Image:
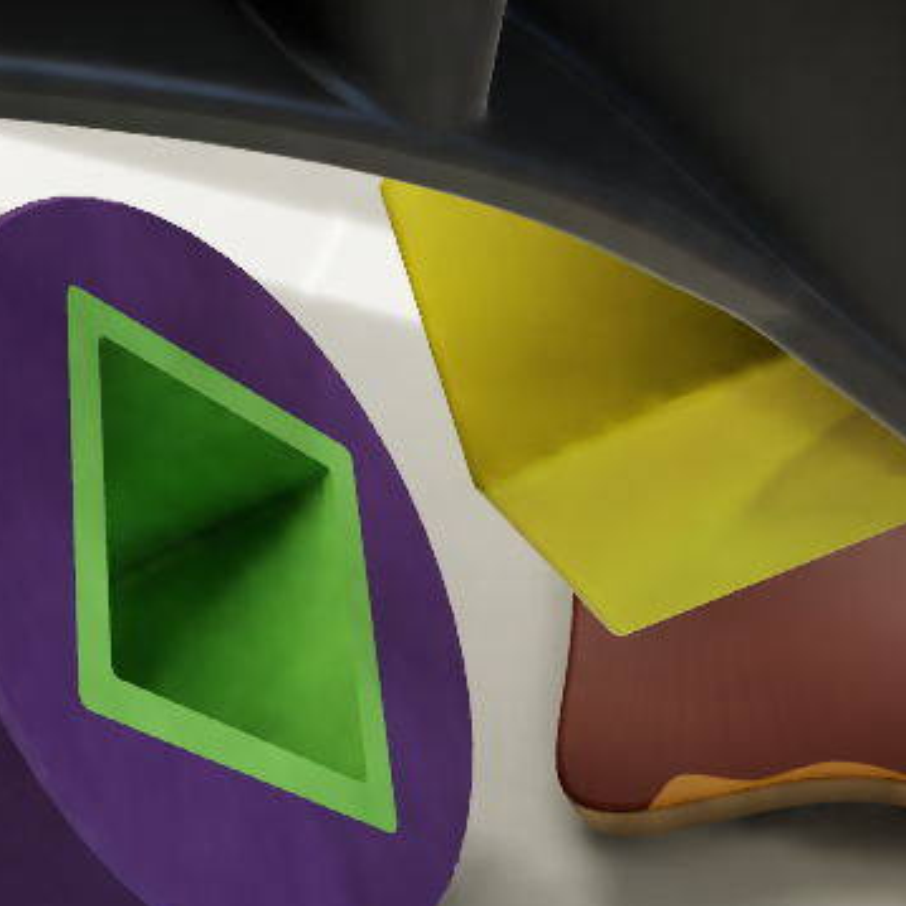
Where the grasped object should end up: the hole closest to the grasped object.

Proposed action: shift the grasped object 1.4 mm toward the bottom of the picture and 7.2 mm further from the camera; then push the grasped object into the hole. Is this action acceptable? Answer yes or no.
No. That move goes the wrong way. Swing the grasped object's rear end 14° nearer to the camera, pivoting on its leading end. Shift the grasped object 1.4 mm toward the bottom of the picture and 7.2 mm nearer to the camera. Then push it straight in.

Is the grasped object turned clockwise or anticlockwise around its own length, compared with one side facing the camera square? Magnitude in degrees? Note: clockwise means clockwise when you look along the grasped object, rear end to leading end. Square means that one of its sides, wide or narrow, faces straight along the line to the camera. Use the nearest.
Clockwise, 34°
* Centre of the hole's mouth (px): (233, 560)
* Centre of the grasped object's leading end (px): (496, 413)
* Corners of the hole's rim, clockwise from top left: (97, 332), (331, 468), (368, 785), (111, 675)
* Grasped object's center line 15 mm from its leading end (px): (679, 329)
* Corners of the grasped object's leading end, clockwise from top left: (372, 177), (515, 354), (616, 642), (471, 490)
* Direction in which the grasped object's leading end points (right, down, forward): [-0.84, 0.42, 0.34]
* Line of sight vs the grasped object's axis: 79°
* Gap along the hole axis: 22.9 mm
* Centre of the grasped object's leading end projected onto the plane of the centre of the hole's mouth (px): (268, 525)
